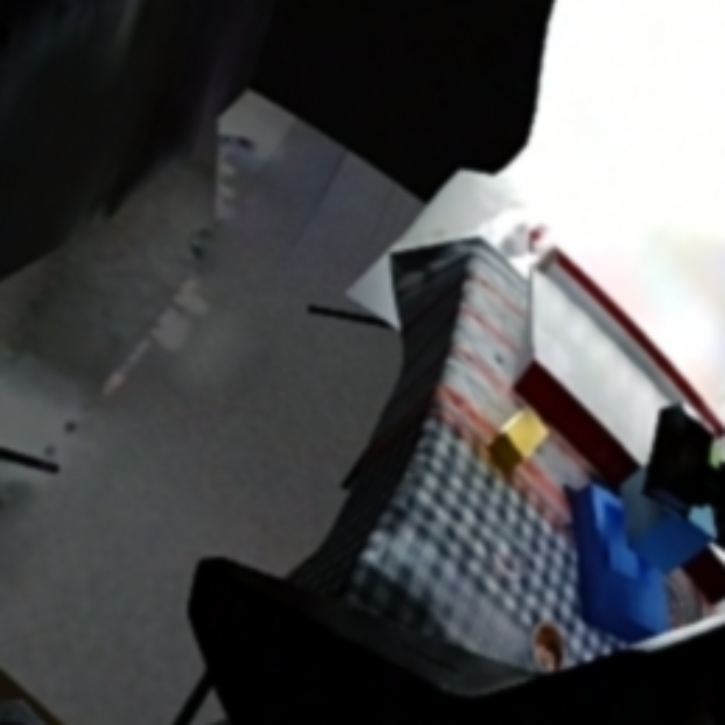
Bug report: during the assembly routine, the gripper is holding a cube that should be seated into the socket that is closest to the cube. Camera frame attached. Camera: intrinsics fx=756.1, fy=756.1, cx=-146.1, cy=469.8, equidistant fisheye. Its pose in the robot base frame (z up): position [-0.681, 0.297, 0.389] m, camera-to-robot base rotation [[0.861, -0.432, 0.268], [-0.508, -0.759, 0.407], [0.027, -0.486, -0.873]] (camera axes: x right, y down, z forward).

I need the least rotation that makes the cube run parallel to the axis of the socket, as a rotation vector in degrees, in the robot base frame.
[4, 1, 0]
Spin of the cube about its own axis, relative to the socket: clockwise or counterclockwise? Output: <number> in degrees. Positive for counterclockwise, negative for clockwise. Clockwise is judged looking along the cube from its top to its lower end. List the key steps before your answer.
Across its lower end, its midline runs from (640, 501) to (647, 562)
Matched to the socket, that would run from (637, 499) to (649, 563)
So it's rolled about 7° clockwise
So: -7
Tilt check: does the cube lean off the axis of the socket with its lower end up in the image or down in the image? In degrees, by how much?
Down, 3 degrees
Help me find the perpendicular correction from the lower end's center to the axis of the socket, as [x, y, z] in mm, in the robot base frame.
[7.1, -3.7, 0.0]
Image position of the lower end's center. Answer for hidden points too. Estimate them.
(643, 530)
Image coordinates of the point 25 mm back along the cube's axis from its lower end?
(663, 515)
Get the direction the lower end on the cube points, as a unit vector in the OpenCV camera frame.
[0.02, 0.53, 0.85]
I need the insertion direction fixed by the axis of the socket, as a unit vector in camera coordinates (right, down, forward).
[-0.03, 0.49, 0.87]
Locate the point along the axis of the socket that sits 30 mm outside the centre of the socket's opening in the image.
(651, 527)
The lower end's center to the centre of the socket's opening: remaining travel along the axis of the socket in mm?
Hard to tell at this size: roughly 2 to 76 mm. A closer look would help.
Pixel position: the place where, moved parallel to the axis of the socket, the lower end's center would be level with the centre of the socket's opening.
(623, 544)
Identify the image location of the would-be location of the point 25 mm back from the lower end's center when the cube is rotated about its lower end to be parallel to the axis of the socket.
(665, 516)
